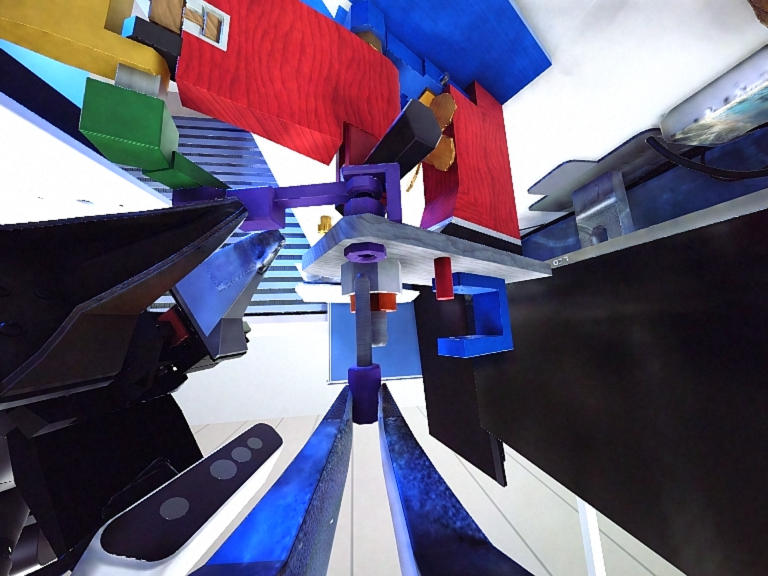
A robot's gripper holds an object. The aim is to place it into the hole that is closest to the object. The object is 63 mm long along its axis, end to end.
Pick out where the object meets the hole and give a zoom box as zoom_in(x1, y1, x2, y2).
zoom_in(280, 230, 400, 350)
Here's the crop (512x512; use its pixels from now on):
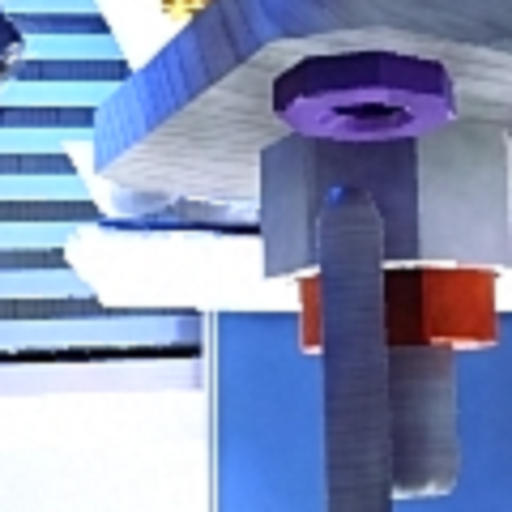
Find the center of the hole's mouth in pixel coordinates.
(366, 118)
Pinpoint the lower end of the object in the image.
(348, 187)
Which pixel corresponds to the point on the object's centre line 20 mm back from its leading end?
(354, 371)
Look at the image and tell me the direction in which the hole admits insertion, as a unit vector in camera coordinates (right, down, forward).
[-0.04, -0.99, 0.16]
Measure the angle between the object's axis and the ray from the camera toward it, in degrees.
78
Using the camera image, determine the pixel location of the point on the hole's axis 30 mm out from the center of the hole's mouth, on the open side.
(373, 402)
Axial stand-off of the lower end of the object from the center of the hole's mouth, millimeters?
6.6 mm
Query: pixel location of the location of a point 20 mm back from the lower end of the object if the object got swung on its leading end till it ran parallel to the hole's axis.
(352, 371)
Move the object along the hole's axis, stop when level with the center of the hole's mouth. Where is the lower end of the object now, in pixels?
(346, 130)
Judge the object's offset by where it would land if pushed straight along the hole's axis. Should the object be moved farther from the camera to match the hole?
No
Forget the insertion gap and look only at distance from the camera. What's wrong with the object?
Too far from the camera.
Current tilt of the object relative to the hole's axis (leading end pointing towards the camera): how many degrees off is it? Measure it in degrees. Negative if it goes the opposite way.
0
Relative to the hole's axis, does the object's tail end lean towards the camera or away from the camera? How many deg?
0°
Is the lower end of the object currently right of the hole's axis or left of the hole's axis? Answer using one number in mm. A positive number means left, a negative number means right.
+2.1
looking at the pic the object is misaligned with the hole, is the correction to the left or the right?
to the right
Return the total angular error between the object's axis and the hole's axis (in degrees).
1
